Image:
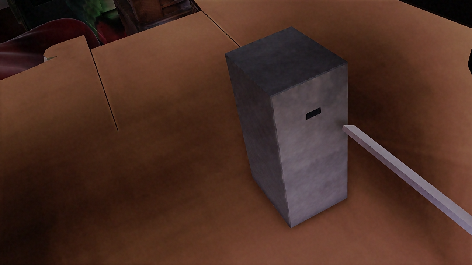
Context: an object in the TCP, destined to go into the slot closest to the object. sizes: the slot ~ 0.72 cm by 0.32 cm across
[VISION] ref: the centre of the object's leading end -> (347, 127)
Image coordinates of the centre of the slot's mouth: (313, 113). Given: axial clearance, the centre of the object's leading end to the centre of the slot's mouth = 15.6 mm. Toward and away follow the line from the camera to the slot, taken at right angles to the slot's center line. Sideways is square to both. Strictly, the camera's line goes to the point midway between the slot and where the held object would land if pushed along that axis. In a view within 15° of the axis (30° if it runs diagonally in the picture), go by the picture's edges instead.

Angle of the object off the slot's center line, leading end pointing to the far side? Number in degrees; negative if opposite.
-2
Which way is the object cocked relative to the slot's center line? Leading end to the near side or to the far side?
Near side
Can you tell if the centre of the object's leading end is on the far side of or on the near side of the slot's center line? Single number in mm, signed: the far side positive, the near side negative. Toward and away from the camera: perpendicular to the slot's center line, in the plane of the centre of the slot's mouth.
2.8
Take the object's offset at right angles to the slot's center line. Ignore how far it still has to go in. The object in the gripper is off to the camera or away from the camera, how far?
Away from the camera, 2.8 mm.
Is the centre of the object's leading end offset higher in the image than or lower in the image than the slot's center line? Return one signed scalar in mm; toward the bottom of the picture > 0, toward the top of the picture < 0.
-4.6
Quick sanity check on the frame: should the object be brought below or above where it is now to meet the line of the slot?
Below
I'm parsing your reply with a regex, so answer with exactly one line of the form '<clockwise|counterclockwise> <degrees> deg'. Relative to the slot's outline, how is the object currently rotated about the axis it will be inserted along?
clockwise 29 deg
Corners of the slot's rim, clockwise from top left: (305, 113), (320, 107), (320, 113), (306, 119)
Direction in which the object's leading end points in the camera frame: [-0.46, -0.53, 0.71]
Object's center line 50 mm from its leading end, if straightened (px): (454, 214)
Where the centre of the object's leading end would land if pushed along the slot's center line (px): (324, 108)
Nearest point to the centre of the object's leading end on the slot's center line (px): (336, 133)
